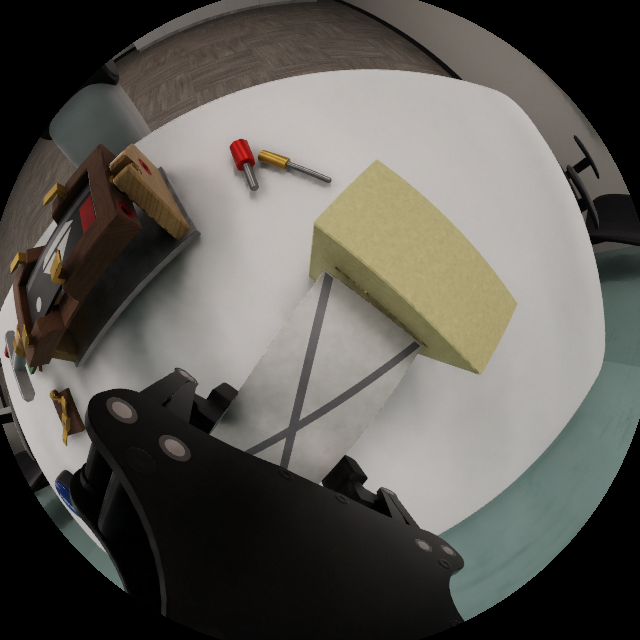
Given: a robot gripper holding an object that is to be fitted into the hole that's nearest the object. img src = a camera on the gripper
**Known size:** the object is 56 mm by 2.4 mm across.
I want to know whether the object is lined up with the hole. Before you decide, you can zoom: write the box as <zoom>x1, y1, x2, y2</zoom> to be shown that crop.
<zoom>210, 160, 520, 470</zoom>
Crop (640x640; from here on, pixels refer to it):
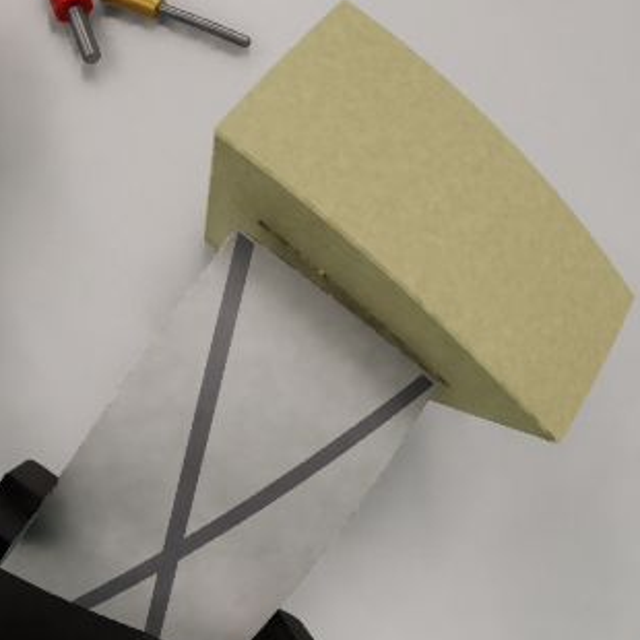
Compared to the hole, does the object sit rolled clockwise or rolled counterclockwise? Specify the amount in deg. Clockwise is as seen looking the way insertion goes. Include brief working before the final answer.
Across its leading end, its midline runs from (236, 226) to (437, 382)
Matched to the hole, that would run from (235, 227) to (438, 382)
So it's rolled about 1° clockwise
=> clockwise, 1 degree
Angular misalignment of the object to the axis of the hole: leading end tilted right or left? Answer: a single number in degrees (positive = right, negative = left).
-4
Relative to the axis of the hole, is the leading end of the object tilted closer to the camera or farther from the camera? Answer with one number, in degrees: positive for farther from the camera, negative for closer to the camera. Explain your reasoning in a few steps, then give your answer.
If it were straight, the object would be seen about 78° from end-on
It's seen about 75° from end-on
Its back end leans 78 - 75 = 3° closer to the camera, so its leading end points farther from the camera
=> +3
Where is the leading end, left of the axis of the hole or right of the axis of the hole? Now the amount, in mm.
left, 3.3 mm
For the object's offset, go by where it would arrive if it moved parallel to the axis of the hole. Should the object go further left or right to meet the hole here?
right
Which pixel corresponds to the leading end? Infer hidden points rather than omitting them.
(344, 307)
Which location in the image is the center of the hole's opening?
(363, 309)
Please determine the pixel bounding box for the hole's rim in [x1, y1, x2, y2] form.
[256, 218, 456, 391]
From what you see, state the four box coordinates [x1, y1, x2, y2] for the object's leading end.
[235, 224, 439, 382]
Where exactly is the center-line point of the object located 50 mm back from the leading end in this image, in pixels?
(205, 506)
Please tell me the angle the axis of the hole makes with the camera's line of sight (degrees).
76 degrees
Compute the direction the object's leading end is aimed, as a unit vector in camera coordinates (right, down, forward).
[0.58, -0.81, 0.08]
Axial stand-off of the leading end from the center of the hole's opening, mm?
2.2 mm
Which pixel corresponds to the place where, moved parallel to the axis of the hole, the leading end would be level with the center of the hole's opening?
(351, 299)
